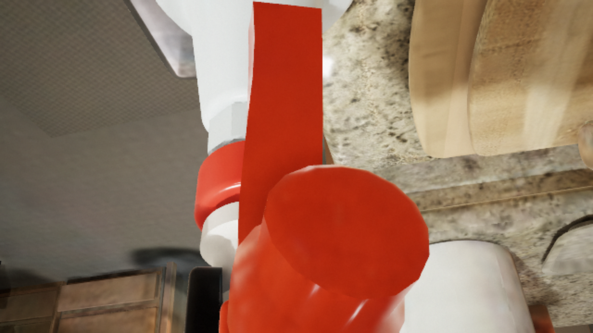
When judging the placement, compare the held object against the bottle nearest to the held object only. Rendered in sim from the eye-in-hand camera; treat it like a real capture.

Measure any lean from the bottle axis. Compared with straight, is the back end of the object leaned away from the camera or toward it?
Toward the camera
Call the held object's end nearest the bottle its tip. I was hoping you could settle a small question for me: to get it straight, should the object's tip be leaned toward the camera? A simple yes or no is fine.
Yes
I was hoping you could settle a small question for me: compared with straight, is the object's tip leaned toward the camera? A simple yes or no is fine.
No
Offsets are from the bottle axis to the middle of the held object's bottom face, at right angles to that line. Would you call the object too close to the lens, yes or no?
No
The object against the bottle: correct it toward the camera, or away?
toward the camera
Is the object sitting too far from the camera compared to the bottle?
Yes
